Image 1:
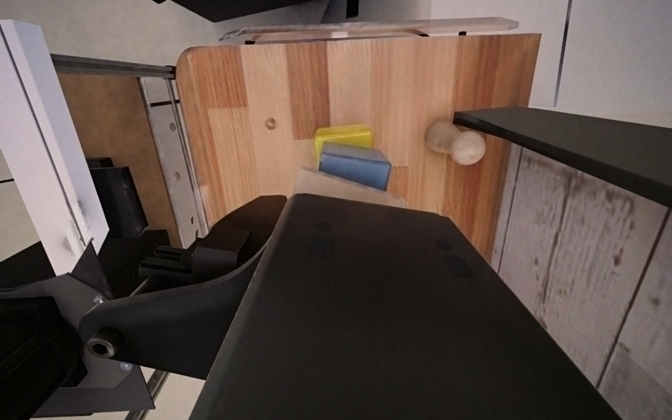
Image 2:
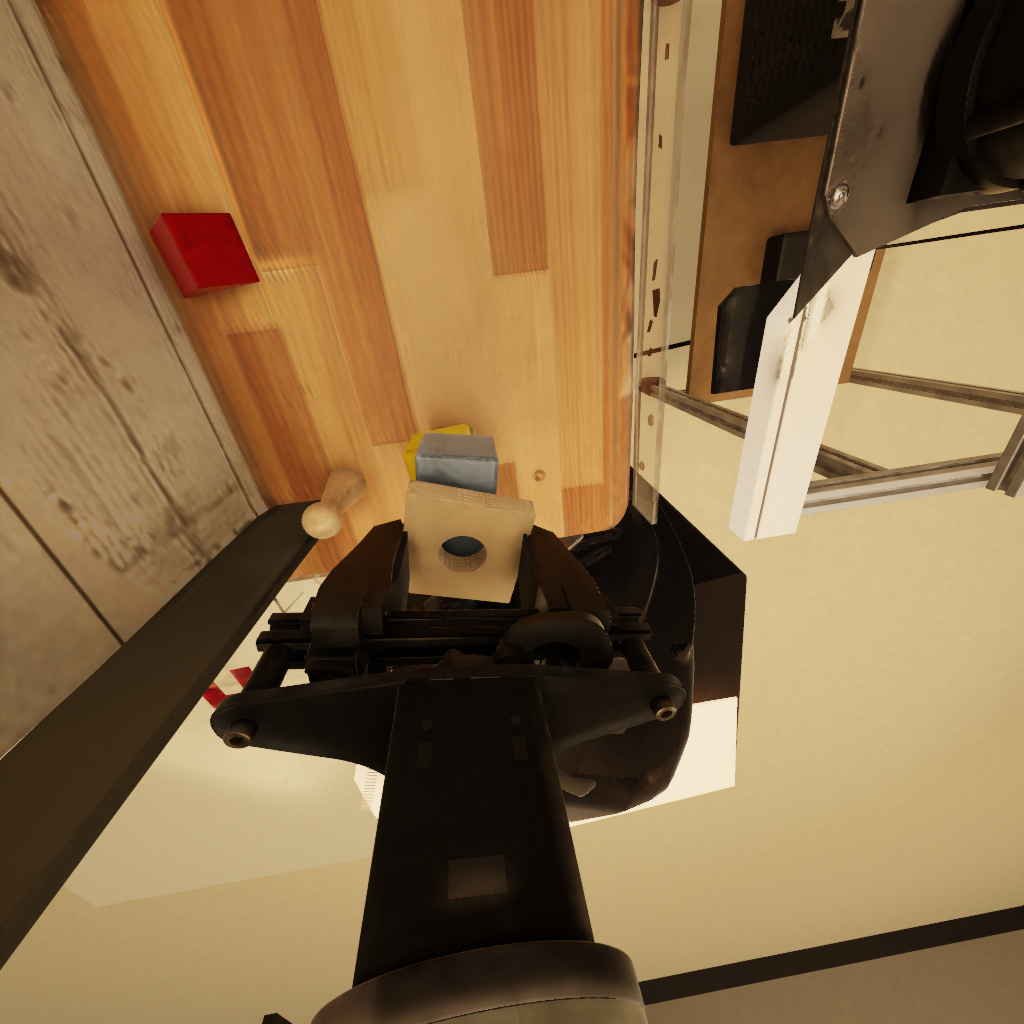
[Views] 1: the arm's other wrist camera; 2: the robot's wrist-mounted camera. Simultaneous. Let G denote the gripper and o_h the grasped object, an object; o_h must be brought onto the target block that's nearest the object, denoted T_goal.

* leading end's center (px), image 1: (337, 230)
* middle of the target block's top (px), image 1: (344, 226)
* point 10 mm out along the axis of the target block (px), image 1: (345, 236)
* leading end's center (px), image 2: (463, 538)
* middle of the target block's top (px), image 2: (456, 531)
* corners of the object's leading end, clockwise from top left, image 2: (409, 479), (533, 497), (507, 586), (401, 576)
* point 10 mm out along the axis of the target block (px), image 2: (455, 545)
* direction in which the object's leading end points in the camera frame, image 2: [-0.10, -0.56, 0.82]
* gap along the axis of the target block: 0.005 m
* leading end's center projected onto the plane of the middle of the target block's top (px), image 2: (464, 531)
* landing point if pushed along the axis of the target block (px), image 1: (337, 225)

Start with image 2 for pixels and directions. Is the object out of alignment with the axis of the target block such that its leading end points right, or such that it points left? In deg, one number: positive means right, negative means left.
0

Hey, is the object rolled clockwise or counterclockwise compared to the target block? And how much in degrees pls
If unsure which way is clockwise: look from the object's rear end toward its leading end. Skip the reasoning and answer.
clockwise, 7°

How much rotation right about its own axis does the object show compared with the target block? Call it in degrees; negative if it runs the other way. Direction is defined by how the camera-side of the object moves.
7

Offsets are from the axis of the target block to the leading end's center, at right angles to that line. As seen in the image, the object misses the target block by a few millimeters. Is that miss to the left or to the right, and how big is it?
To the right, 3 mm

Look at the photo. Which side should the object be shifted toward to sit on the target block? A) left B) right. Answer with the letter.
A

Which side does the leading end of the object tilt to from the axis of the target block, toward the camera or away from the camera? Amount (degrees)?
toward, 7°

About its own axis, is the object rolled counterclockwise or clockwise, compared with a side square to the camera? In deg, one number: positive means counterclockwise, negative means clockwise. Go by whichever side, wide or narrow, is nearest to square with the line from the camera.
-8
